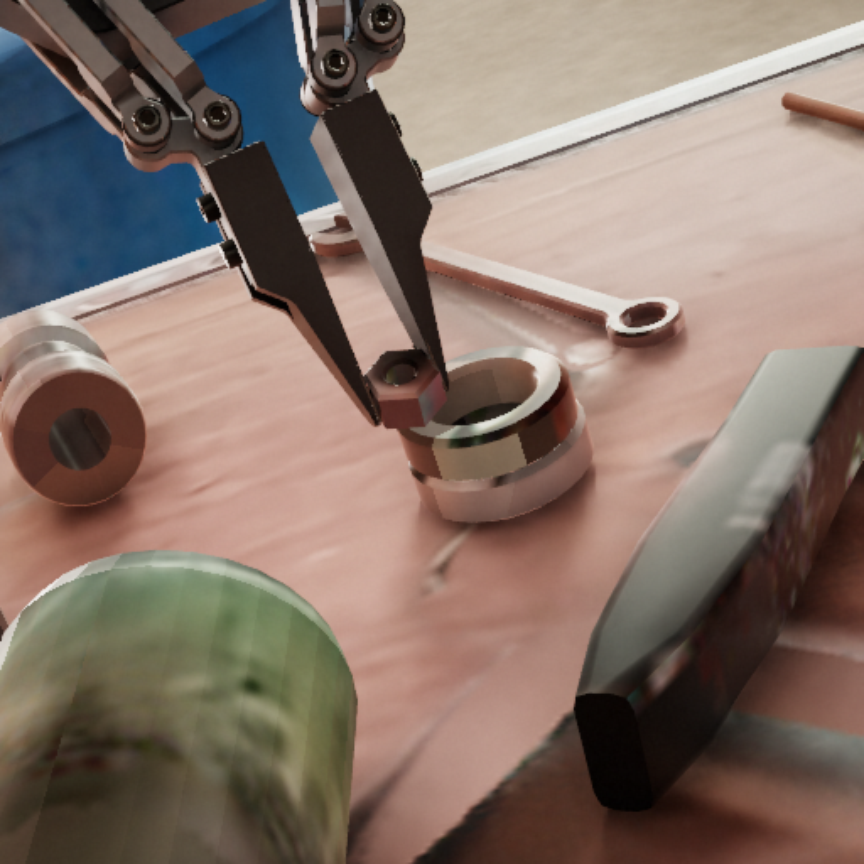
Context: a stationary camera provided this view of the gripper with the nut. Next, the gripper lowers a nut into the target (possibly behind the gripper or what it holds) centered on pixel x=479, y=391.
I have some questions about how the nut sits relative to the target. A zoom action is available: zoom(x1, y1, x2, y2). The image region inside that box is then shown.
zoom(250, 240, 650, 640)
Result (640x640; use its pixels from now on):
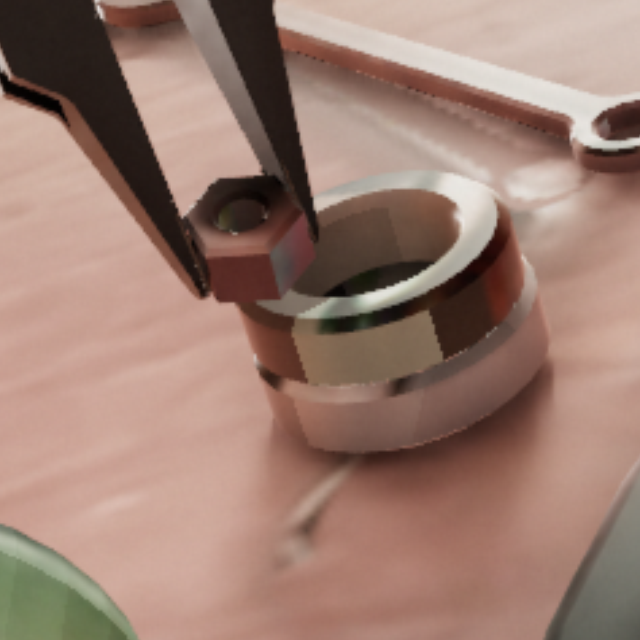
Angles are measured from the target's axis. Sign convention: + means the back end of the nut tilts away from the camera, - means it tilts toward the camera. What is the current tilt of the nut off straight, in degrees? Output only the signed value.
-16
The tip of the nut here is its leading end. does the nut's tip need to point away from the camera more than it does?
no
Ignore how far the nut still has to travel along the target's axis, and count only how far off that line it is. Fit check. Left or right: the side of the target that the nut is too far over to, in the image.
Left
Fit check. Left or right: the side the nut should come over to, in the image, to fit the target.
Right
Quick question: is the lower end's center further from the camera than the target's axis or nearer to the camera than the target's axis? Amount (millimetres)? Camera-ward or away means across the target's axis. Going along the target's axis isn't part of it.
Nearer, 7 mm
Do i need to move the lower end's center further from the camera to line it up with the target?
Yes
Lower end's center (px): [255, 265]
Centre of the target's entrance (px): [367, 242]
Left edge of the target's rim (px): [274, 271]
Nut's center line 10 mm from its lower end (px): [240, 211]
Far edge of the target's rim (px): [351, 199]
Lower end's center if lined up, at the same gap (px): [356, 207]
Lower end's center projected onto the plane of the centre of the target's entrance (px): [266, 300]
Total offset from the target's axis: 16 mm
